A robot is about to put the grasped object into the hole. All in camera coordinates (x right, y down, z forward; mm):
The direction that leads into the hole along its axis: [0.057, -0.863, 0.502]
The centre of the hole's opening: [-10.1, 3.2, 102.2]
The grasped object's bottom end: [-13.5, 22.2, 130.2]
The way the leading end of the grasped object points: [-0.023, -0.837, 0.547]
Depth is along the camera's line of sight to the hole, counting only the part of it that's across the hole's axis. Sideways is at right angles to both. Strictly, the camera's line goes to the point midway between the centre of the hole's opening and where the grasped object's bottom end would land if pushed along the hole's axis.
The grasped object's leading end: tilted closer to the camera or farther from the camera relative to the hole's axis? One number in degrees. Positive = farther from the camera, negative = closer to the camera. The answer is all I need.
3.6
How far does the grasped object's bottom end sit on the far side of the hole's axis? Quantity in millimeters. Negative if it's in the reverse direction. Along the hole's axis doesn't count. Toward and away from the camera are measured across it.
33.9
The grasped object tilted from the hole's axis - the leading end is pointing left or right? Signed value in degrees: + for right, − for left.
-4.1
